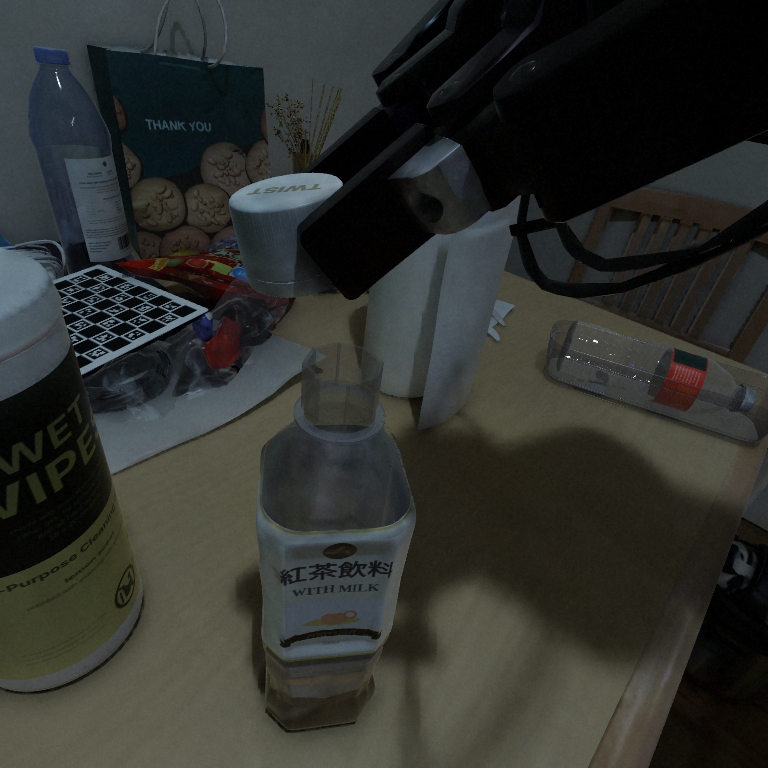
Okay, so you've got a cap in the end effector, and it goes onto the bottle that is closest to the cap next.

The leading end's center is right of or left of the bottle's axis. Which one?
Left
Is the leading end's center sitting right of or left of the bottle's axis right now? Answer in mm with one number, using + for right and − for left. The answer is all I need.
-13.0
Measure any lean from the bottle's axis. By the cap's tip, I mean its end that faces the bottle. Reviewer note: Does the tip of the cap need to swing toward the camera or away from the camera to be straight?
The tip needs to swing 3° toward the camera.
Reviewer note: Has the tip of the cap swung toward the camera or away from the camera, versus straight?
The tip has swung 3° away from the camera.
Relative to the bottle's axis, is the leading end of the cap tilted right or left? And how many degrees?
14 deg right
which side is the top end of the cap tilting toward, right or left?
left
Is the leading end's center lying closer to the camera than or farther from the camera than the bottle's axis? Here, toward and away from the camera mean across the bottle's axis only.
Closer
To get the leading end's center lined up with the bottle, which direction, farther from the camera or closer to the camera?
Farther
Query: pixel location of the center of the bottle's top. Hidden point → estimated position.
(343, 362)
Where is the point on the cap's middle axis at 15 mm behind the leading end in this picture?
(292, 215)
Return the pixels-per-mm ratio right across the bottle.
3.1
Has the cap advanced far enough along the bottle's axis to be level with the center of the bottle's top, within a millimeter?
No
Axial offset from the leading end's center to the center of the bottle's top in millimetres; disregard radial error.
32.3 mm
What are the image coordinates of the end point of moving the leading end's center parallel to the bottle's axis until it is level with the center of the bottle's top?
(302, 366)
